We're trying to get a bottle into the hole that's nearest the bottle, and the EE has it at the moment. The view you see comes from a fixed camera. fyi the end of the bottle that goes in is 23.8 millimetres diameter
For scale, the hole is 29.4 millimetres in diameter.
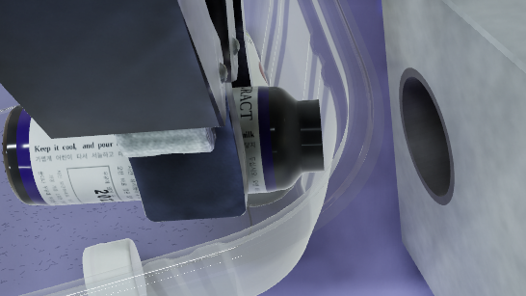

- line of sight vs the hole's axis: 73 degrees
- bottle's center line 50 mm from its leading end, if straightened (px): (104, 195)
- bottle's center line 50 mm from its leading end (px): (102, 150)
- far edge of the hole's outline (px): (408, 140)
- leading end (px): (322, 135)

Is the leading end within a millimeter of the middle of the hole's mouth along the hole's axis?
no

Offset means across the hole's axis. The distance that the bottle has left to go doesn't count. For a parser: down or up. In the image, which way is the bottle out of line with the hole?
up

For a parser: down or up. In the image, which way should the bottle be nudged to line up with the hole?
down
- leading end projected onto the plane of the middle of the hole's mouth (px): (430, 105)
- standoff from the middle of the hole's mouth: 25.3 mm

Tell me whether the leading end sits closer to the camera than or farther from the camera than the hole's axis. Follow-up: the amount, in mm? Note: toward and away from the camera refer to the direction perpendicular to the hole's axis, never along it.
closer, 9.9 mm
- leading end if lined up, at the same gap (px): (322, 165)

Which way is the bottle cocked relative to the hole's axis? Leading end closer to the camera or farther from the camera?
closer

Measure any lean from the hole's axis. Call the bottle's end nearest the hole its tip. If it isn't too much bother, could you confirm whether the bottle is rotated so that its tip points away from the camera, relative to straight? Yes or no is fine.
No
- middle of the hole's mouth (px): (424, 137)
